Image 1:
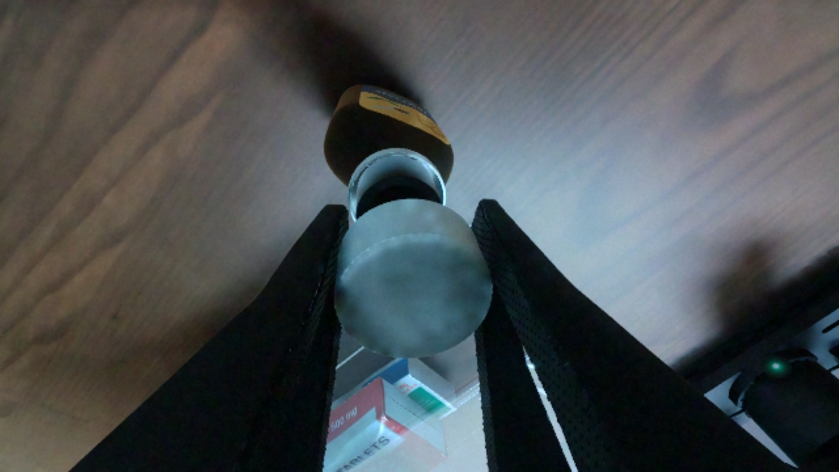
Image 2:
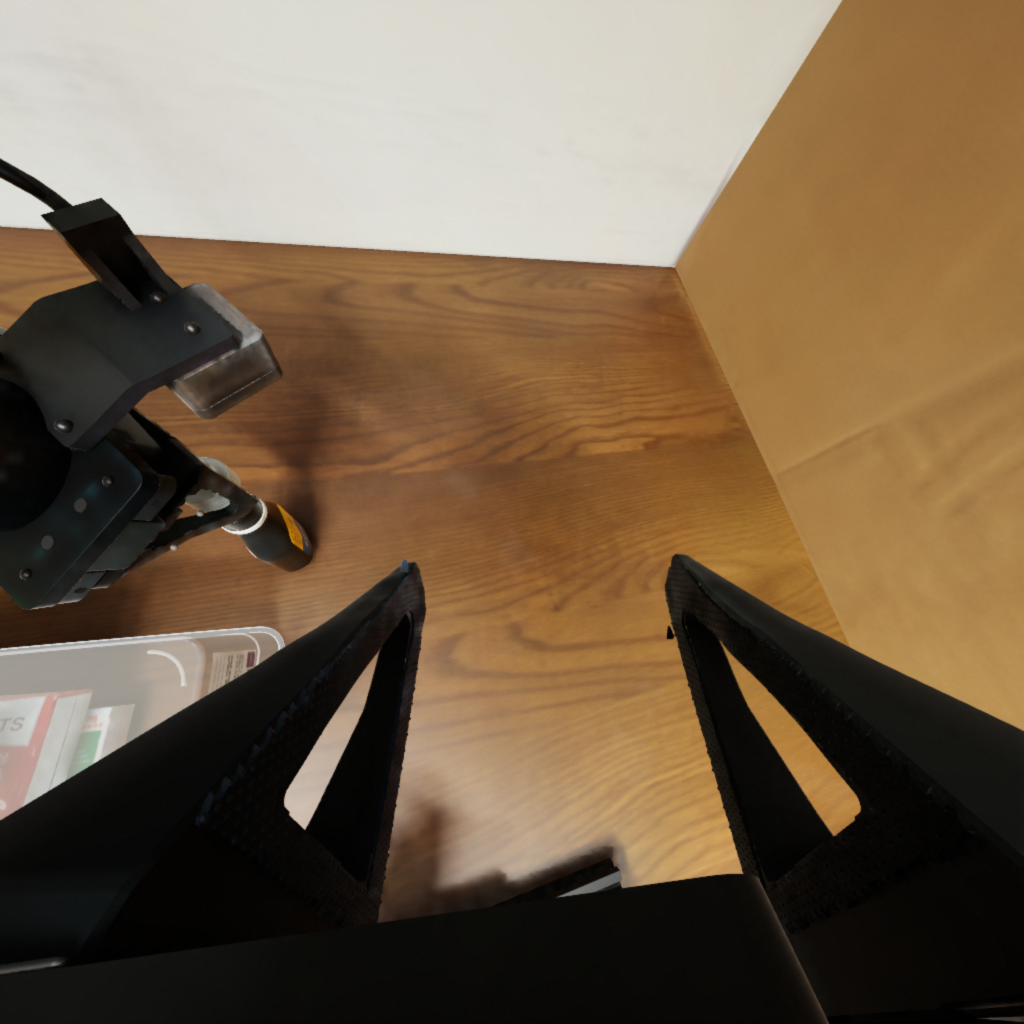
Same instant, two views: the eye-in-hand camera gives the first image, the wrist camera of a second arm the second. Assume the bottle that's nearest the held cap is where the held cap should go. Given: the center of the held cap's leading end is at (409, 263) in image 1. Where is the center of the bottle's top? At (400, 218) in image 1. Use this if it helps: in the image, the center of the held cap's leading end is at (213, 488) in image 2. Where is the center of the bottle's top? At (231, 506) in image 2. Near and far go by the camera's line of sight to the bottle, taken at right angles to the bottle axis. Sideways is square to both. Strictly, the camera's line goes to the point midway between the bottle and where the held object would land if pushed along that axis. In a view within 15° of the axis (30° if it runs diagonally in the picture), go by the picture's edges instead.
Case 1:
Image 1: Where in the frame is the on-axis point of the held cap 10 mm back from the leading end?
(413, 291)

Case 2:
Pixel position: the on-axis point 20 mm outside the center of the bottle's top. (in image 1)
(406, 256)

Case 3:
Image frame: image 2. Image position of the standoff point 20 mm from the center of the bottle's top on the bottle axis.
(215, 495)

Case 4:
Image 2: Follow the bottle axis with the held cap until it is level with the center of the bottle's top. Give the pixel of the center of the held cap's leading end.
(235, 504)

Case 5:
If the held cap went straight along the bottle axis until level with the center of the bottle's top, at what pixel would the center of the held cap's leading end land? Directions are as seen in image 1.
(400, 210)

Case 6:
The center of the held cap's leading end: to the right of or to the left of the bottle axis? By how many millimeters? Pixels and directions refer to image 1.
0.5 mm right

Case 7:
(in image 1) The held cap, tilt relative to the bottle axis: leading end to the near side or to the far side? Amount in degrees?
0 degrees

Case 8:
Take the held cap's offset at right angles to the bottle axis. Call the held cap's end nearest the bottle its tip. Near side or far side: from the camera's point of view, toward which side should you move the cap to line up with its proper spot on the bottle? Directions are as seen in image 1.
Far side

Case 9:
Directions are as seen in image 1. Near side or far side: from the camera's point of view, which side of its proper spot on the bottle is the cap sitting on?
Near side

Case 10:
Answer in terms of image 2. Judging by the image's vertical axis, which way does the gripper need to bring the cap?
Down

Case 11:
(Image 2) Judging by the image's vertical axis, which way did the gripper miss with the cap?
Up
